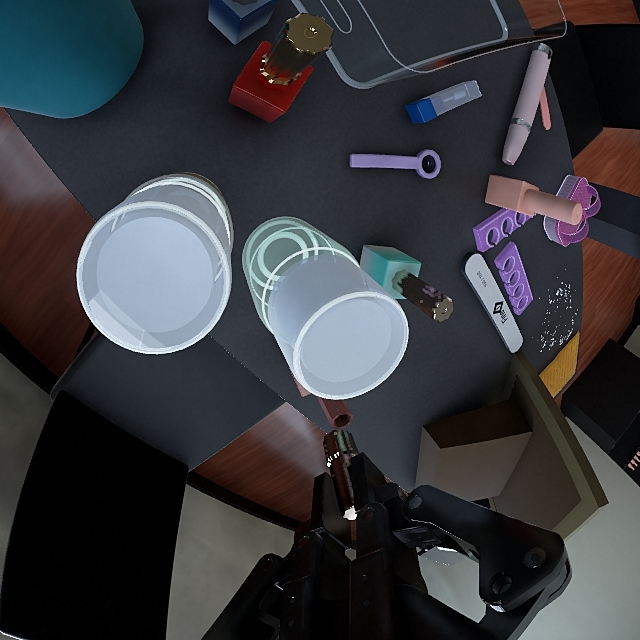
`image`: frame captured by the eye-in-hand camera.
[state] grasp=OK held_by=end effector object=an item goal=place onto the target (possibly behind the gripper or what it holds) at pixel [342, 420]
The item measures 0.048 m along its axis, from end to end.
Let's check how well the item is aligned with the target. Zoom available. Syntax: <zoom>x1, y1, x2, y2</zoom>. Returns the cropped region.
<zoom>260, 380, 400, 520</zoom>
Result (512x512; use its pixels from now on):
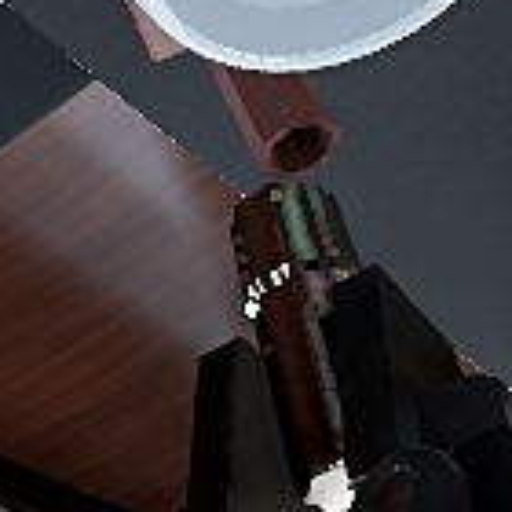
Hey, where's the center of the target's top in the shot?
(301, 149)
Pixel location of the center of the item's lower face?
(283, 216)
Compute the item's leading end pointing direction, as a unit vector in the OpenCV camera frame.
[-0.17, -0.45, 0.88]
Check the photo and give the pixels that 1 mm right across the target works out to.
6.6
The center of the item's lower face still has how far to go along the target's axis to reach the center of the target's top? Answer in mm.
5 mm
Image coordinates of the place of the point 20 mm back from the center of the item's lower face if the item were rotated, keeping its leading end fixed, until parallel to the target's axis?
(333, 315)
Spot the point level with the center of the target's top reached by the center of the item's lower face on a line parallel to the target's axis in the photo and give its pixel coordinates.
(271, 191)
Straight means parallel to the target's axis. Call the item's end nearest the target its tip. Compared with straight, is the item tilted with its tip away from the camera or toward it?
It's tilted with its tip away from the camera.
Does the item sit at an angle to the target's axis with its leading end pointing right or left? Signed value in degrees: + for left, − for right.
-7.8
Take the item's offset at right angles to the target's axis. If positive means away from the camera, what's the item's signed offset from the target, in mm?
+6 mm
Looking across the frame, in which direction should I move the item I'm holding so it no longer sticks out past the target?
To the right.
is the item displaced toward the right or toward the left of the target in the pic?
toward the left
